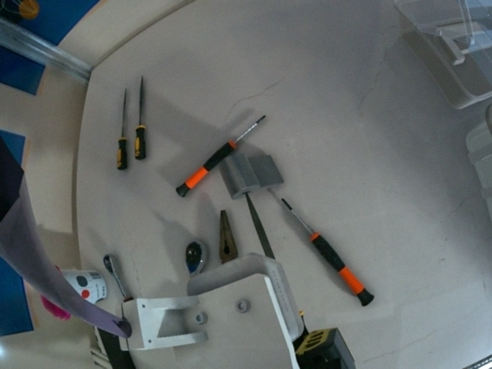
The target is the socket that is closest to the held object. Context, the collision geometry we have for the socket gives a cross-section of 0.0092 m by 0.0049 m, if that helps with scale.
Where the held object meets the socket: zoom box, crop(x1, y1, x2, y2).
crop(200, 170, 300, 270)
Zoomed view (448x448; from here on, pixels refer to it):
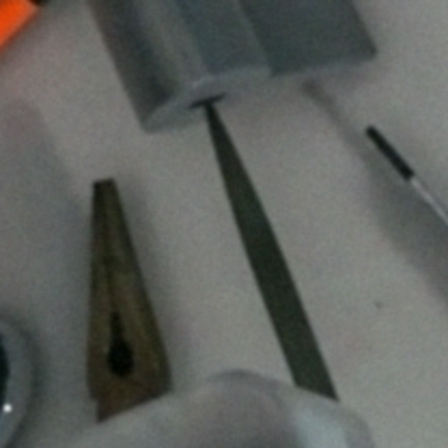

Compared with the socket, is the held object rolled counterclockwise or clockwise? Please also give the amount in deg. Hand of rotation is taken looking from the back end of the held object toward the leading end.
Unclear from this view: probably between 22 degrees clockwise and 12 degrees counterclockwise. I'd look again from closer, or from another side.

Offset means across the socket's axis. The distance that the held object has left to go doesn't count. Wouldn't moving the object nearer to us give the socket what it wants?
No

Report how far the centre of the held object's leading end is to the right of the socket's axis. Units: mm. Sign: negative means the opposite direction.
-0.1

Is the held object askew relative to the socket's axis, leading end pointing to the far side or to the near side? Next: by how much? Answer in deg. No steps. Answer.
9 degrees to the far side

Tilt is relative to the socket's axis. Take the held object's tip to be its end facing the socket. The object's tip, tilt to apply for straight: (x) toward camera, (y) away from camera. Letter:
x

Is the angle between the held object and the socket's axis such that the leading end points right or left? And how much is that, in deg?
4 degrees right

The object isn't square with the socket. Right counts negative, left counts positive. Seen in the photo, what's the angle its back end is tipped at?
4°

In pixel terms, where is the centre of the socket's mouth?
(207, 101)

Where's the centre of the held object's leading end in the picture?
(208, 105)

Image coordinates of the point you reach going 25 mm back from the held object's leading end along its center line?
(248, 213)

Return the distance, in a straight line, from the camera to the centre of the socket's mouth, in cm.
21.8 cm

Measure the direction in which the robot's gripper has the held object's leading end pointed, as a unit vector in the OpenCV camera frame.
[-0.32, -0.84, 0.43]

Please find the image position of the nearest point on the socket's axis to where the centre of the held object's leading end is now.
(211, 111)

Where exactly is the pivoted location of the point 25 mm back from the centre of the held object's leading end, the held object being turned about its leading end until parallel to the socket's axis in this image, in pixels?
(258, 213)

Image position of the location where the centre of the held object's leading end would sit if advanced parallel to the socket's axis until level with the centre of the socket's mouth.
(203, 95)
